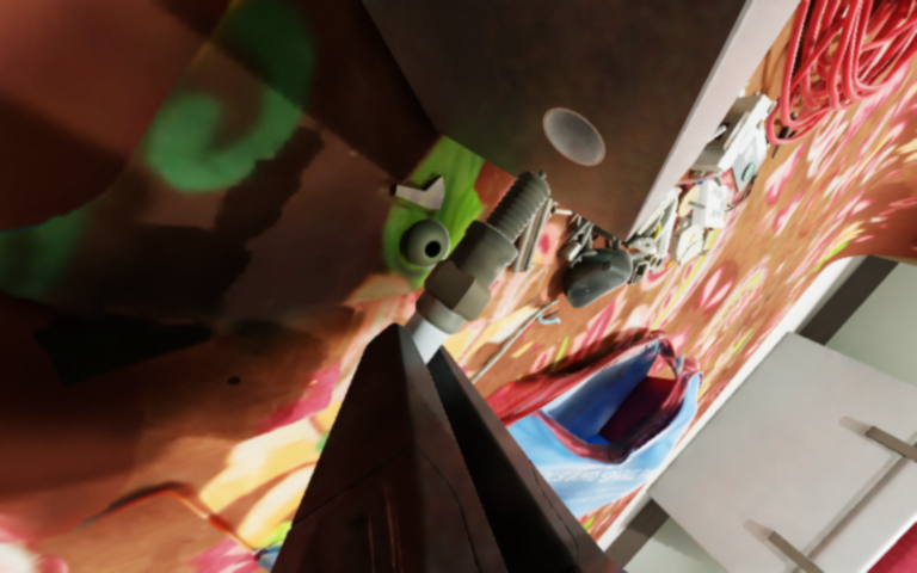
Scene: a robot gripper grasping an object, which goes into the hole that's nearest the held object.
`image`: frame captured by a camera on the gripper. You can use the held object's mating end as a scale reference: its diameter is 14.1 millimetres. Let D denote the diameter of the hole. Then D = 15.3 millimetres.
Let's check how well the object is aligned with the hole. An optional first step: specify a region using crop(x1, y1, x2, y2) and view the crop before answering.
crop(390, 90, 680, 380)
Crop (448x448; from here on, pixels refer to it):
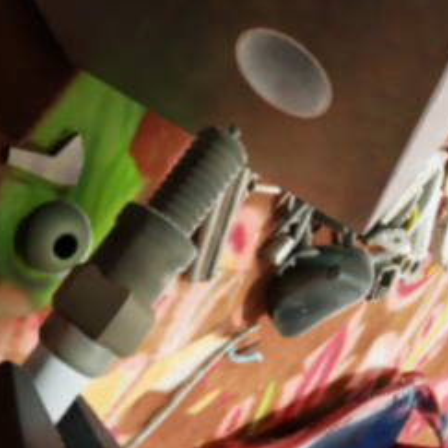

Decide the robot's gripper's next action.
Tilt the object's back end 3 degrees to the left and 3 degrees further from the camera, pivoting on its leading end. Move the object 5.5 mm nearer to the camera. Then slide it straight in.
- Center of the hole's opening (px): (281, 75)
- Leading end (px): (236, 128)
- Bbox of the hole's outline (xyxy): [239, 32, 327, 113]
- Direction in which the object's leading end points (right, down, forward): [0.59, -0.81, 0.01]
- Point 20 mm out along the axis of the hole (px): (195, 180)
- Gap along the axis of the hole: 7.9 mm
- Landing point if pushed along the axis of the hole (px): (268, 90)
